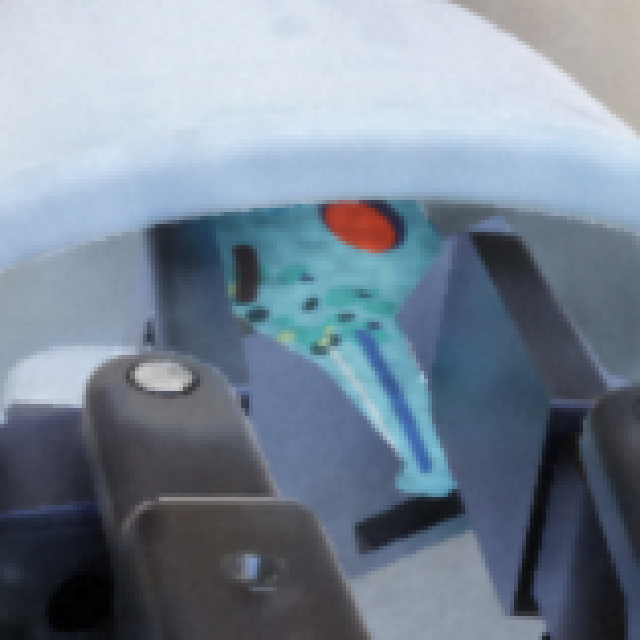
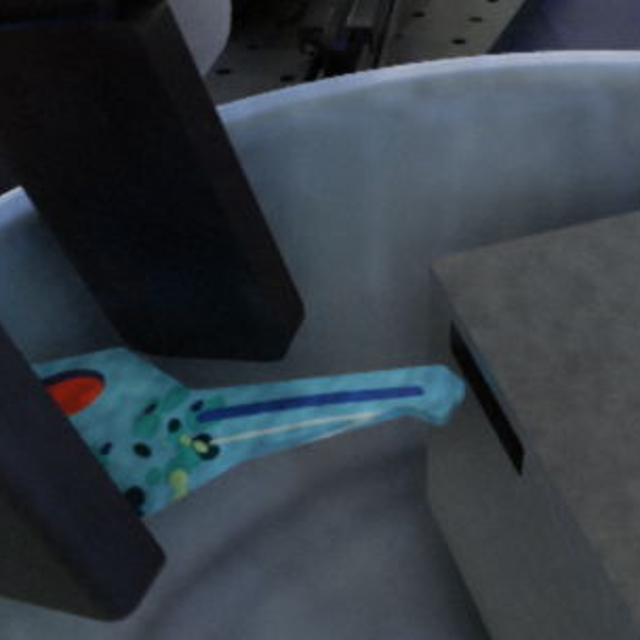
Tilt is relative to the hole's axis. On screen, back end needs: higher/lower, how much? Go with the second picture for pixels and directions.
Lower, 6°

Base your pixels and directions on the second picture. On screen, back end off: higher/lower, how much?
Higher, 6°

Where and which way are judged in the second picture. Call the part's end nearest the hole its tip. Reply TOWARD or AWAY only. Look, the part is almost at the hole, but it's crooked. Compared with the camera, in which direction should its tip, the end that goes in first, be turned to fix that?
AWAY

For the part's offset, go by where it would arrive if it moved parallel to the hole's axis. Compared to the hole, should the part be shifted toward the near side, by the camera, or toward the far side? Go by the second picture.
Toward the near side, 1.7 mm.

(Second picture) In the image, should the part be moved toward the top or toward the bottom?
Bottom

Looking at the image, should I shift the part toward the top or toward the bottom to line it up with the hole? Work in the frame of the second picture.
Shift it toward the bottom of the image.

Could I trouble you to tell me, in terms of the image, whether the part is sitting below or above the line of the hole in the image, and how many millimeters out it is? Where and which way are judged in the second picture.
Above, 1.6 mm
